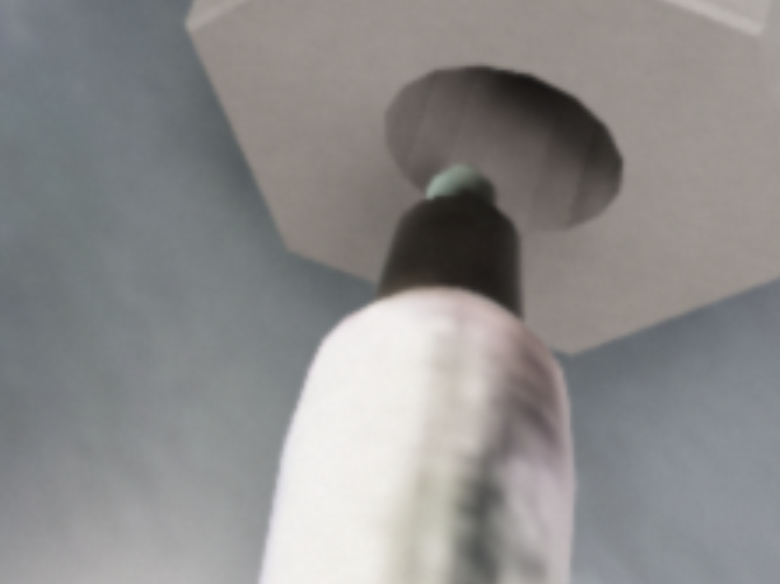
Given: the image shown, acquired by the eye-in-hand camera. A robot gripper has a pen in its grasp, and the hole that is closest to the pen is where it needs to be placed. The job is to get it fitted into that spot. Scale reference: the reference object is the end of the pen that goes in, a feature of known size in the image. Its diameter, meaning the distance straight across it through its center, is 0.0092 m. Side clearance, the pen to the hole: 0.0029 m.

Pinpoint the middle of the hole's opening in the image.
(503, 152)
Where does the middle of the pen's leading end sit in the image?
(464, 175)
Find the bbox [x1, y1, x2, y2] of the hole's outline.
[385, 65, 623, 233]
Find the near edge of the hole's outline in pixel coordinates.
(527, 74)
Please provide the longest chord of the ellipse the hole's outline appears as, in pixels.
243 px
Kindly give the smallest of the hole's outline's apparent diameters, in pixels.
154 px
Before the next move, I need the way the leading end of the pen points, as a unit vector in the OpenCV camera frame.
[0.05, -0.74, 0.67]
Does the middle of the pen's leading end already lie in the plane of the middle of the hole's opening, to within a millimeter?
Yes
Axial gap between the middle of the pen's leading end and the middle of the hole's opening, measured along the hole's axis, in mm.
0.6 mm
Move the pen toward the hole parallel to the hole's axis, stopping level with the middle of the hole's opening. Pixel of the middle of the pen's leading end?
(467, 168)
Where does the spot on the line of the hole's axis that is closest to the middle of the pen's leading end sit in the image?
(500, 160)
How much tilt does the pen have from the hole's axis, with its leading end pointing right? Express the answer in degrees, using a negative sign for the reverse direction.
-7
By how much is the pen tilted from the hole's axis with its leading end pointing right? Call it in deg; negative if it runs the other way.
-7
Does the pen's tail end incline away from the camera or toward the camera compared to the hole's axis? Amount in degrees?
Toward, 12°
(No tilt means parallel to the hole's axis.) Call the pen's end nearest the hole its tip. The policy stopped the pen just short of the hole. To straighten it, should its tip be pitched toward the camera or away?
Its tip should be pitched toward the camera.
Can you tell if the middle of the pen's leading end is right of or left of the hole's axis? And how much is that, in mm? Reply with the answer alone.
Left, 1.8 mm
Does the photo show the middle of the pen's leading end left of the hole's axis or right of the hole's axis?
Left
